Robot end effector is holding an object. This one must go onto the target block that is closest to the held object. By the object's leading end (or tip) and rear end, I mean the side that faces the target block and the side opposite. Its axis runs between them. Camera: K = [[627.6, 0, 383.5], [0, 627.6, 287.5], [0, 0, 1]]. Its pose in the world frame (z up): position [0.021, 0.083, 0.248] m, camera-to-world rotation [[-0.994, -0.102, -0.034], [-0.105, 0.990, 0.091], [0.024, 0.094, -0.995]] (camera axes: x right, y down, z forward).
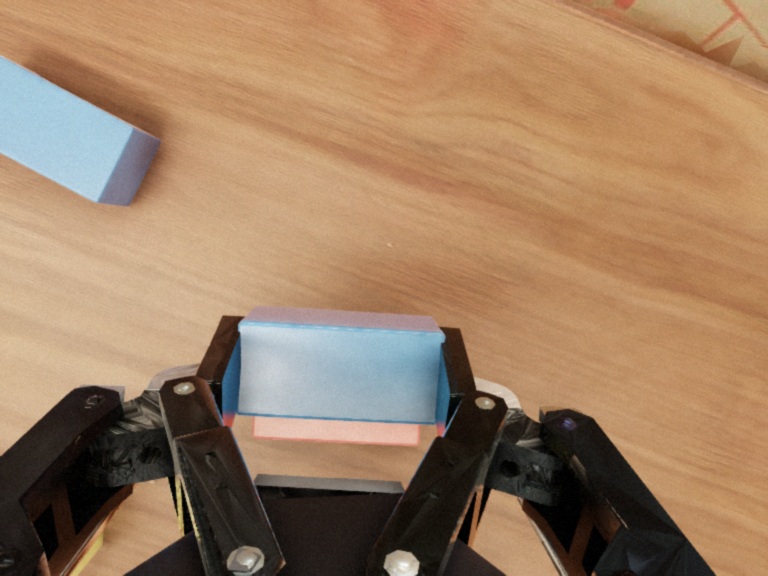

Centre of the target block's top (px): (337, 403)
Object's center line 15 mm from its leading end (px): (341, 362)
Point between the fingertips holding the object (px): (342, 340)
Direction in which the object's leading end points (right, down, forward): [-0.05, -0.12, 0.99]
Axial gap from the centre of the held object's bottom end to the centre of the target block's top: 10.3 mm
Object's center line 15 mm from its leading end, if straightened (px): (340, 360)
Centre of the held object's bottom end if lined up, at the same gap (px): (335, 411)
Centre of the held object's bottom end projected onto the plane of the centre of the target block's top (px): (343, 345)
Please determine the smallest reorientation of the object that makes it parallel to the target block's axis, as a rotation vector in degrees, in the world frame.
[2, 1, 0]
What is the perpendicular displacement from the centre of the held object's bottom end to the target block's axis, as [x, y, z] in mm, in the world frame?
[0.1, 20.8, 0.0]
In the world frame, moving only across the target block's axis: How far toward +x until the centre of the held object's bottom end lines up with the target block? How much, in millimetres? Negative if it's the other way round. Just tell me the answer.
0.1
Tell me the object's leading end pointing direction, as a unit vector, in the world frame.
[0.03, -0.03, -1.00]
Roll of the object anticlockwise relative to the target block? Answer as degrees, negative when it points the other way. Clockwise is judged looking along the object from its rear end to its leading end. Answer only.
-1
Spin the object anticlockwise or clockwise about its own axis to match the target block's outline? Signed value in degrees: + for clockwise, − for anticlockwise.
-1
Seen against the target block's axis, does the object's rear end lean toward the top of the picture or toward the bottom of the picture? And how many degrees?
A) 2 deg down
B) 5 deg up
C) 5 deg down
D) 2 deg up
A
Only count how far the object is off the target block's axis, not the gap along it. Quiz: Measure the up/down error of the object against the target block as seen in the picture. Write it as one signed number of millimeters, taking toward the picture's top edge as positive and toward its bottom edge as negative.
+20.7 mm
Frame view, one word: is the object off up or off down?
up
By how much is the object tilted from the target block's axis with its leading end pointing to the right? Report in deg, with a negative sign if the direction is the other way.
-1
